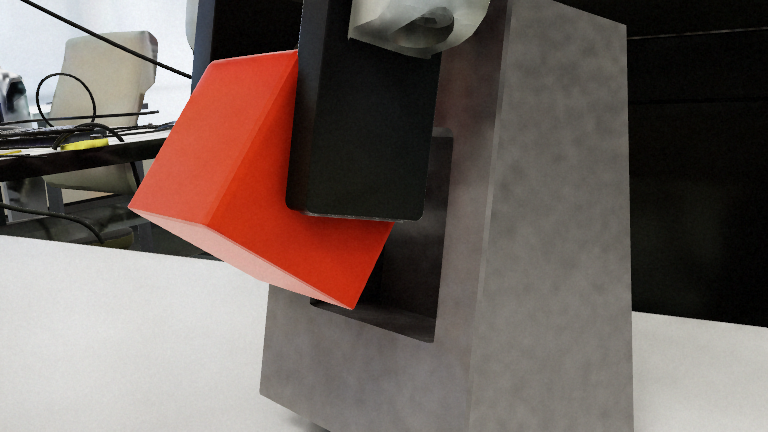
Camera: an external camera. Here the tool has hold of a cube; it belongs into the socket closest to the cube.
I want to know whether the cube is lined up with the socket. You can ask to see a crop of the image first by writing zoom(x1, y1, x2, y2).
zoom(90, 10, 510, 430)
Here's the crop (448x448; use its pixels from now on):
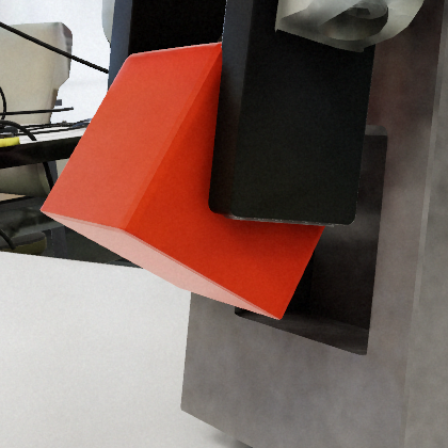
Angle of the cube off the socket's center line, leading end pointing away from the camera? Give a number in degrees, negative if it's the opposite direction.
1
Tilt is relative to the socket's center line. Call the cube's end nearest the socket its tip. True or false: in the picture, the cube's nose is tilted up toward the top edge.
False
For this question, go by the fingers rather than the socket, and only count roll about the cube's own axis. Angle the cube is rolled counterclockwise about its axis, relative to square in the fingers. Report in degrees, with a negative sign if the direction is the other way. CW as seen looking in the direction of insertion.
0
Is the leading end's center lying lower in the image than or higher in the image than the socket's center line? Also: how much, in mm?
1 mm higher
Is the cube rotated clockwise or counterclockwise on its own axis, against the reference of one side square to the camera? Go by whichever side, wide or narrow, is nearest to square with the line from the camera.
counterclockwise
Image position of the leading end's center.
(268, 223)
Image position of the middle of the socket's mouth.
(304, 229)
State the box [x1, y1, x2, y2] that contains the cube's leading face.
[181, 143, 366, 323]
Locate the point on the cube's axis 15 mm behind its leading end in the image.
(199, 178)
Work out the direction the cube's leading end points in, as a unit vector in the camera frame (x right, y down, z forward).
[0.67, 0.46, 0.58]
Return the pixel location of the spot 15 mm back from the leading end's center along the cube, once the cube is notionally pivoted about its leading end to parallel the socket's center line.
(188, 219)
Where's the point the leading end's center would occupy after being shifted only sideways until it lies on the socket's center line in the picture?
(269, 227)
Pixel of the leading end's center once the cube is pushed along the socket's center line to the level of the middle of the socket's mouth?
(303, 225)
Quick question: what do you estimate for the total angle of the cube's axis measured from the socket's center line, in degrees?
25
